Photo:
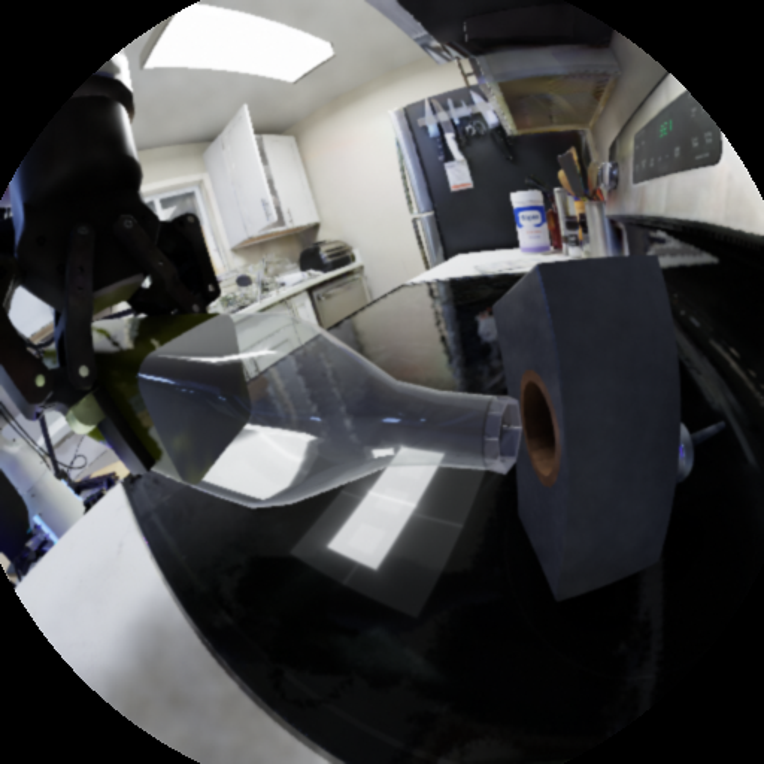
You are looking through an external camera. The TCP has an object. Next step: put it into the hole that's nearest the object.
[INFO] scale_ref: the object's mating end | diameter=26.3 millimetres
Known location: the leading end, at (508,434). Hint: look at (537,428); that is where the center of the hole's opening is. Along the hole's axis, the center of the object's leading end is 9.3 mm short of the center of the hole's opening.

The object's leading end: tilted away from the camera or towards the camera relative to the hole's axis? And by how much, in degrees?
7 deg away
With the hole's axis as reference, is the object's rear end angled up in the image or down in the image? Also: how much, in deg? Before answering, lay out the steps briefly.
Leading end at (508,434)
50 mm back along its center line: (356,419)
If it were straight, that would be at (360,458)
The difference has a component of 37.4 px up in the image
At about 2.98 px/mm, that's 37.4 / 2.98 = 12.6 mm
Its rear end leans asin(12.6 / 50) = 15° that way, so its leading end points down in the image
Final answer: 15 deg up
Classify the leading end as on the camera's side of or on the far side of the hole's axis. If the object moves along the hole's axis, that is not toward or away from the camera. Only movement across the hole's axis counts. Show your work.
Leading end at (508,434), hole at (537,428)
Gap along the axis ≈ 9.3 mm
Pushed straight in, it lands at (534,428)
Its miss has a component of 2.8 px away from the camera
Scale that way ≈ 0.86 px/mm
Offset = 2.8 / 0.86 = 3.3 mm
Final answer: far side
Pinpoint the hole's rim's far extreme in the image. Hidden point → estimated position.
(525,431)
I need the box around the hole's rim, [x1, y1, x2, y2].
[523, 381, 555, 475]
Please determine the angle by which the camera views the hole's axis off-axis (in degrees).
73
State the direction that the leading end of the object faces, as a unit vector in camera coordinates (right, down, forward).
[0.99, 0.09, -0.14]
